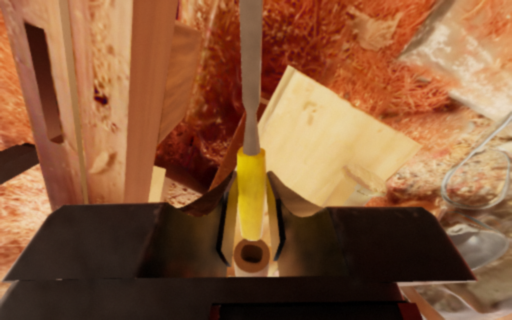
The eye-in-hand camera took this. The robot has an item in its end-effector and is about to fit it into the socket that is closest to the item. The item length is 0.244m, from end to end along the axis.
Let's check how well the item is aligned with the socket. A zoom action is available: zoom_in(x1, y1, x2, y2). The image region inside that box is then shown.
zoom_in(190, 160, 300, 270)
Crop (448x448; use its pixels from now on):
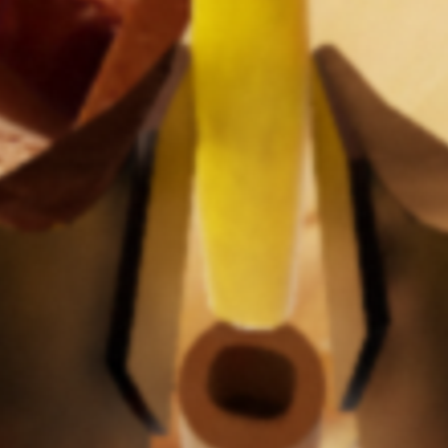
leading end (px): (251, 305)
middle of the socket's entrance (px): (251, 380)
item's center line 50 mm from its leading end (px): (251, 188)
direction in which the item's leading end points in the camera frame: [-0.01, 0.80, 0.61]
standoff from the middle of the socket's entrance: 33 mm
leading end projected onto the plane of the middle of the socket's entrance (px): (251, 372)

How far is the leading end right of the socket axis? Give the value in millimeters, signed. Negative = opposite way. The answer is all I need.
0

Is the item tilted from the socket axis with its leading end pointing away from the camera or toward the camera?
away
